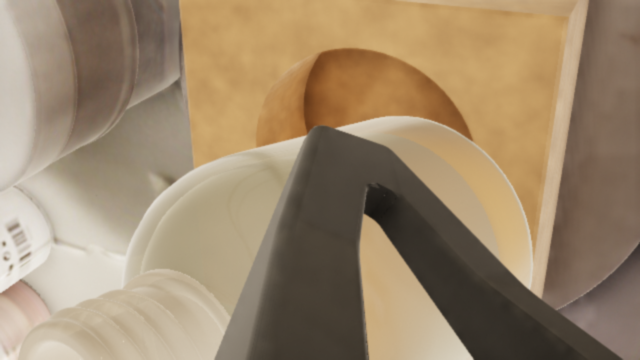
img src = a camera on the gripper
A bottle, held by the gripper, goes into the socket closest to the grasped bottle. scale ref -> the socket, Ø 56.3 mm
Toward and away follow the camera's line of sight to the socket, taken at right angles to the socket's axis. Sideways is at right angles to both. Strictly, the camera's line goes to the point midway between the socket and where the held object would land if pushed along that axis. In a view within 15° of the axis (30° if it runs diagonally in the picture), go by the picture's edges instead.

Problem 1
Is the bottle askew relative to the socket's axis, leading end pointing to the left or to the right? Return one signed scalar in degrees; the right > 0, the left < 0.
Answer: +17
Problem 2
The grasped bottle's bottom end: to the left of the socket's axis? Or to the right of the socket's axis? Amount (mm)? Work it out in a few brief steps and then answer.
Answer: Leading end at [416, 239], socket at [360, 164]
Gap along the axis ≈ 16.3 mm
Pushed straight in, it lands at [437, 206]
Its miss has a component of 86.8 px to the right
Scale that way ≈ 4.26 px/mm
Offset = 86.8 / 4.26 = 20.4 mm
=> right, 20.4 mm
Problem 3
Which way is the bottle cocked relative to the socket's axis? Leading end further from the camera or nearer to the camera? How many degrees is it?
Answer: further, 1 degree
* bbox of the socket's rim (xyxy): [256, 48, 477, 266]
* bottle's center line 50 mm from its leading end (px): [260, 320]
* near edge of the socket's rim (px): [424, 73]
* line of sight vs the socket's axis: 32 degrees
